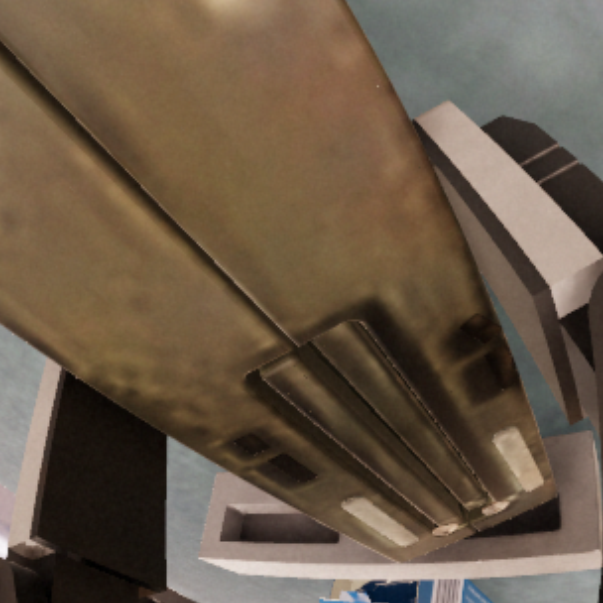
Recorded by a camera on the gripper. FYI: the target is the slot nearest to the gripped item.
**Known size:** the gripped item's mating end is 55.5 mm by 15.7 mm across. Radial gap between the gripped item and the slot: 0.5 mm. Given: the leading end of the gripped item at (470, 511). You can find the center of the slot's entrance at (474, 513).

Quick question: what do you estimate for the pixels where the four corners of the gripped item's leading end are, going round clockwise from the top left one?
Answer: (387, 522), (540, 454), (559, 496), (398, 564)
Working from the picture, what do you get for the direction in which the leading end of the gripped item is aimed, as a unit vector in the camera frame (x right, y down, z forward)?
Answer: [0.50, 0.52, 0.69]
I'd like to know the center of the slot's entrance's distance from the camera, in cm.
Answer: 18.0 cm
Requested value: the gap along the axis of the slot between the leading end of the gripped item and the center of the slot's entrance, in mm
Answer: 3.1 mm
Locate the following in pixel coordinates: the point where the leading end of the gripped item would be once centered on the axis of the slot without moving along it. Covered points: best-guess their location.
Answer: (471, 511)
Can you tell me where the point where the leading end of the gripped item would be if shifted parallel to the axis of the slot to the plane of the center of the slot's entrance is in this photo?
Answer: (473, 514)
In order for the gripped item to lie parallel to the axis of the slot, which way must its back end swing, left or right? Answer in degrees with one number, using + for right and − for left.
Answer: -2
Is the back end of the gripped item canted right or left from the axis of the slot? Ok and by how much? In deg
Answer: Right, 2°
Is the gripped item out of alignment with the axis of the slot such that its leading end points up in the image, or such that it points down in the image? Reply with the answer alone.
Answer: Up
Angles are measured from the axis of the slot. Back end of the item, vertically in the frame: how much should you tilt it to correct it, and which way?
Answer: 2°, up
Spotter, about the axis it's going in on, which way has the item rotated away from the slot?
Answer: Counterclockwise
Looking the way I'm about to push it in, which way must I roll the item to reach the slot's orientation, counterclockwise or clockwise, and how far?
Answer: Clockwise, 20°.
